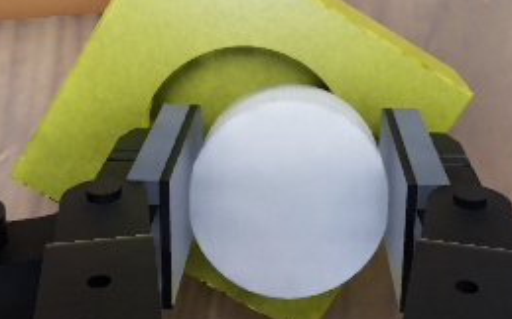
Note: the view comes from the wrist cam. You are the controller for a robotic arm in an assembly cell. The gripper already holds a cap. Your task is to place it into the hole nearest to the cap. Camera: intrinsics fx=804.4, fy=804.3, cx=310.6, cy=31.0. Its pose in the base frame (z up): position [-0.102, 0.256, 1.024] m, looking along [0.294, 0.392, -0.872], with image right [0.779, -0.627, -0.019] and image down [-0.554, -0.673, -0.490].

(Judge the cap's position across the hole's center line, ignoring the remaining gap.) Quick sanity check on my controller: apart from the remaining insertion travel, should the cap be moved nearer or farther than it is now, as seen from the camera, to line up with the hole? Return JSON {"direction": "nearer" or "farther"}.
{"direction": "nearer"}
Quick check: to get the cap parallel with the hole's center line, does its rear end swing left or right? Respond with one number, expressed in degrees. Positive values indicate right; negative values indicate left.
1.2
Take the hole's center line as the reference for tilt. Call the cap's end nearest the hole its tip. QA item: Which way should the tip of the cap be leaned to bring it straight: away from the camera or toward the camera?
The tip should be leaned 5.9° toward the camera.
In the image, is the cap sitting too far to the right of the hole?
Yes
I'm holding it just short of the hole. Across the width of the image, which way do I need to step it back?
To the left.
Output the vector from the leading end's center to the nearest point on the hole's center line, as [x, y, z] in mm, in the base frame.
[-5.3, 8.0, 3.1]
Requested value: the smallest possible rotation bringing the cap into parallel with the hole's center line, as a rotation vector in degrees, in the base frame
[5, -3, 0]
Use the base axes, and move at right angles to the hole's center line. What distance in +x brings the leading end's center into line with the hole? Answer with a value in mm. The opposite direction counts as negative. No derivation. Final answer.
-5.3
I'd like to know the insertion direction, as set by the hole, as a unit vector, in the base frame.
[0.38, 0.54, -0.75]
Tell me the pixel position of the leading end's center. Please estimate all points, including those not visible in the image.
(289, 173)
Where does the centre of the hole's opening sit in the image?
(244, 147)
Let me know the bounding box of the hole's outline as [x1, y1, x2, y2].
[139, 45, 348, 243]
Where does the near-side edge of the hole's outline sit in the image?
(250, 45)
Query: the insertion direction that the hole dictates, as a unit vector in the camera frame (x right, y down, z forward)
[-0.03, -0.21, 0.98]
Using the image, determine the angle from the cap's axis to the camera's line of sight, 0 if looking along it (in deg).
16.0 deg
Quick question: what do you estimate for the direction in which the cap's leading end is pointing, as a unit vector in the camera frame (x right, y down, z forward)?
[-0.02, -0.11, 0.99]
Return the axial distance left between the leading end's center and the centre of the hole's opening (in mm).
4.0 mm
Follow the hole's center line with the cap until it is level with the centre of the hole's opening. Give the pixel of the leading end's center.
(289, 165)
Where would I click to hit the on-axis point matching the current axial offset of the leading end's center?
(243, 154)
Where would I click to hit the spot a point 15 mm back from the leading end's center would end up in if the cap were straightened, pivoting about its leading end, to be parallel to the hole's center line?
(290, 204)
